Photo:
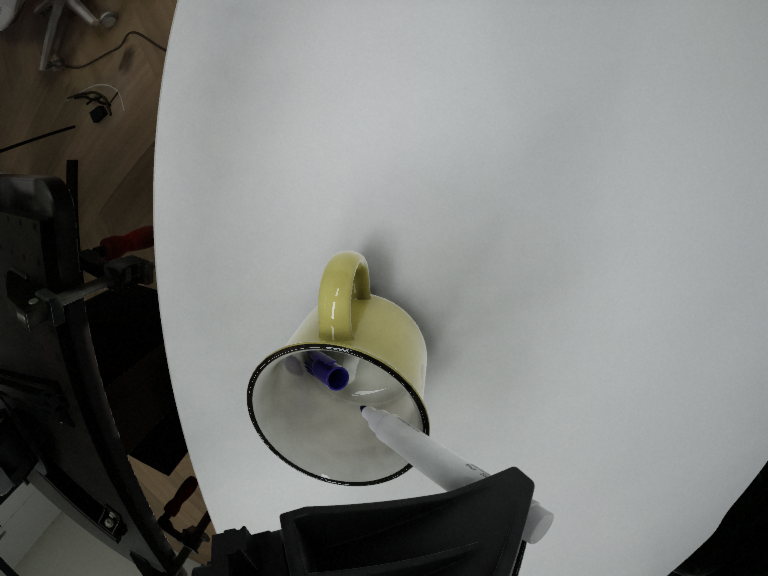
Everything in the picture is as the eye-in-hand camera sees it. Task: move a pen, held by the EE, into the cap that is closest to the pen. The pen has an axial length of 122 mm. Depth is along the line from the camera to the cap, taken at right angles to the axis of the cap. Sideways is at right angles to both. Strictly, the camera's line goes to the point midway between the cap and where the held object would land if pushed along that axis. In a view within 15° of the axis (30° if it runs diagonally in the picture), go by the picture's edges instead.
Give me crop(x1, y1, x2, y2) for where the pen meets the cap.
crop(300, 340, 400, 440)
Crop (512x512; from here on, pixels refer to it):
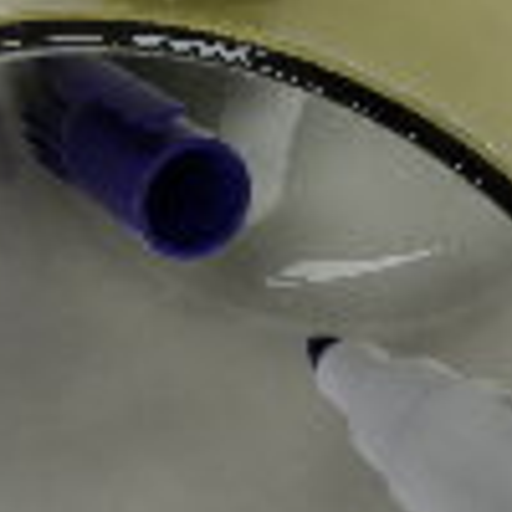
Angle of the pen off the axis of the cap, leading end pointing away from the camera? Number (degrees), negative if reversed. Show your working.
If it were straight, the pen would be seen about 38° from end-on
It's seen about 37° from end-on
Its tail end leans 38 - 37 = 1° towards the camera, so its leading end points away from the camera
Answer: 1
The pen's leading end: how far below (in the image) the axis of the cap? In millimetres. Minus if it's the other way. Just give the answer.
5.7
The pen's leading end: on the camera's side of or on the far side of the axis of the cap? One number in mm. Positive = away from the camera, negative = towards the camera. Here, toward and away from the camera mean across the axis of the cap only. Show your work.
Leading end at (312, 342), cap at (194, 199)
Gap along the axis ≈ 26.5 mm
Pushed straight in, it lands at (203, 263)
Its miss has a component of 43.8 px away from the camera
Scale that way ≈ 6.92 px/mm
Offset = 43.8 / 6.92 = 6.3 mm
Answer: 6.3
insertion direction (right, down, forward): [-0.55, -0.09, 0.83]
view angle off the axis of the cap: 33°
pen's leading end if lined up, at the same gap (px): (304, 273)
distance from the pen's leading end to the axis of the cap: 8.5 mm
